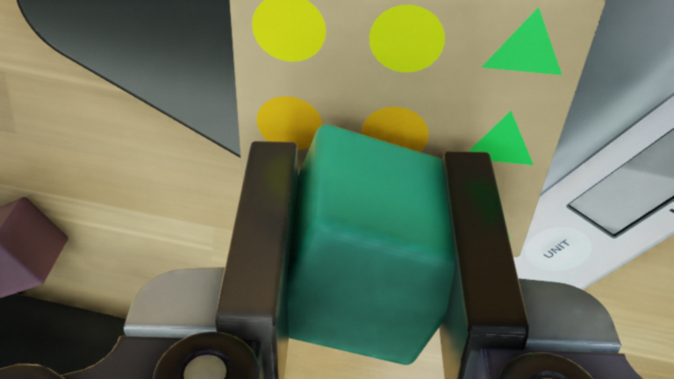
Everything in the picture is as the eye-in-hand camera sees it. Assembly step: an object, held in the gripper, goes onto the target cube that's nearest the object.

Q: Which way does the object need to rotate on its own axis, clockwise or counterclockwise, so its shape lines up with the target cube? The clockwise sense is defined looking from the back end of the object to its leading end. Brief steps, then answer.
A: Across its leading end, its midline runs from (296, 174) to (431, 213)
Matched to the target cube, that would run from (293, 191) to (437, 197)
So it's rolled about 17° clockwise
Final answer: counterclockwise
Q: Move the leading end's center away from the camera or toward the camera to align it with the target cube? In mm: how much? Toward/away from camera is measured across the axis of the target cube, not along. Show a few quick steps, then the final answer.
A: Leading end at (365, 194), target cube at (394, 134)
Gap along the axis ≈ 5.3 mm
Pushed straight on, it lands at (367, 175)
Its miss has a component of 43.0 px away from the camera
Scale that way ≈ 4.36 px/mm
Offset = 43.0 / 4.36 = 9.9 mm
Final answer: toward, 9.9 mm
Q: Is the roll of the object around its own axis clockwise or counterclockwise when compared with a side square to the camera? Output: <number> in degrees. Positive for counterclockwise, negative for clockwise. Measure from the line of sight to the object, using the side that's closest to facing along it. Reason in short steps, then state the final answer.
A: Across its leading end, its midline runs from (296, 174) to (431, 213)
Square to the camera, that would run from (293, 196) to (437, 192)
So it's rolled about 22° clockwise
Final answer: -22
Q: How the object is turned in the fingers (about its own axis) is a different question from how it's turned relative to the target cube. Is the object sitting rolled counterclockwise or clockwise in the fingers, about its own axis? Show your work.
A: Across its leading end, its midline runs from (296, 174) to (431, 213)
Square in the fingers, that would run from (293, 192) to (437, 196)
So it's rolled about 18° clockwise
Final answer: clockwise
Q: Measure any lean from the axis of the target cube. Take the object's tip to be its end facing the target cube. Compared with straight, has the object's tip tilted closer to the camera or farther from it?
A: Farther from the camera.
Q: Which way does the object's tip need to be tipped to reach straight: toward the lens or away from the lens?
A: Toward the lens, by 2°.
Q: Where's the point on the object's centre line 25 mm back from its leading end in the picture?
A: (367, 302)
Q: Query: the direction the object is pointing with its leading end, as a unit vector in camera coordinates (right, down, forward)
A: [0.02, -0.64, 0.77]
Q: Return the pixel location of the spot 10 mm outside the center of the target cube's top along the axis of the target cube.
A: (392, 171)
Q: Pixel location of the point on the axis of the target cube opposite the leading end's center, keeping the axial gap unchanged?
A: (393, 153)
